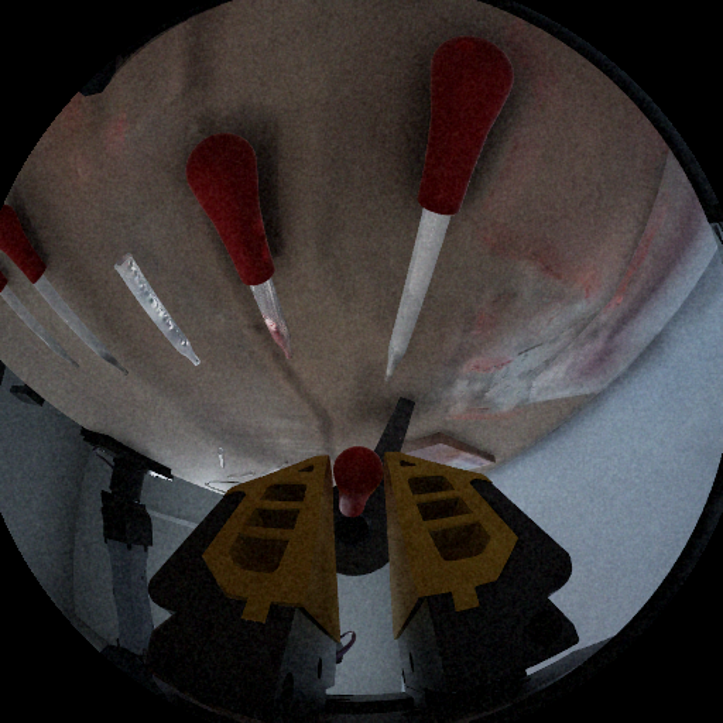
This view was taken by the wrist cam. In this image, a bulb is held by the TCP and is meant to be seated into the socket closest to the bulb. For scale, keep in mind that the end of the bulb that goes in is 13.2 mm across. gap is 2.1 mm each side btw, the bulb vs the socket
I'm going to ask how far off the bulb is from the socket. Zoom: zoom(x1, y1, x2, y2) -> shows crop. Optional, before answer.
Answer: zoom(260, 410, 410, 560)
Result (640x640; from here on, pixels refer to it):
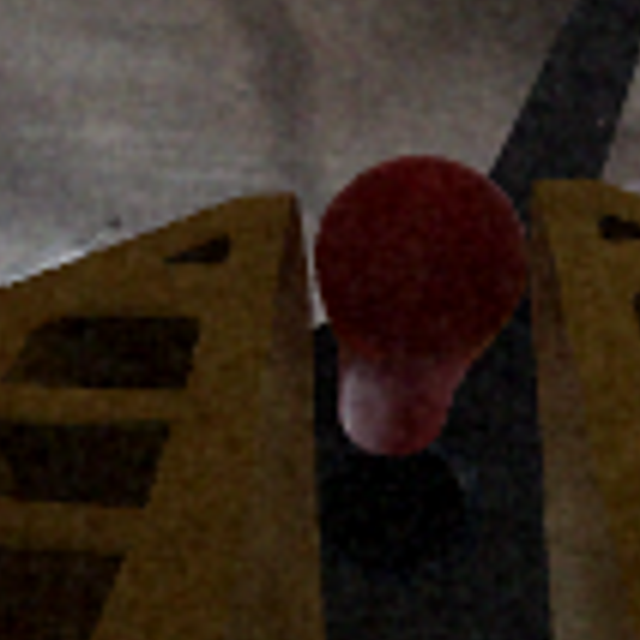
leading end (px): [392, 409]
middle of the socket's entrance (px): [400, 508]
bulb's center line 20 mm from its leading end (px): [407, 329]
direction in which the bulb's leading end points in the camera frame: [-0.09, 0.77, 0.63]
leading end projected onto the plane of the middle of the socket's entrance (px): [389, 416]

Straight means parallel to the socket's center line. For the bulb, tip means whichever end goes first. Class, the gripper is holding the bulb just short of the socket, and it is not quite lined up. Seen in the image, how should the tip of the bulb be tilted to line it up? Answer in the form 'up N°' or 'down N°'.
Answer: up 15.8°

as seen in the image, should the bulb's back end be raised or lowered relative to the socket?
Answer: it should be lowered.

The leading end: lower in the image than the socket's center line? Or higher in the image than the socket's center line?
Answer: higher

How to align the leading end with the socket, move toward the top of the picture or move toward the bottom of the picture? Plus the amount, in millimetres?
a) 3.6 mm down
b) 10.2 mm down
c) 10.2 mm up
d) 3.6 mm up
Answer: b

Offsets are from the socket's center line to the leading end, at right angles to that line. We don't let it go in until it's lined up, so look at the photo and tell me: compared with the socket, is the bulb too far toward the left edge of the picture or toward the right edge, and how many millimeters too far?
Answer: Toward the left edge, 1.2 mm

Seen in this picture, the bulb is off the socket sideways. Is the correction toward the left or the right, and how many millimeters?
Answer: Toward the right, 1.2 mm

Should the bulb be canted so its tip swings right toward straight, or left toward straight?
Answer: Right

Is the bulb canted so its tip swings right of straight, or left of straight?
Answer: Left
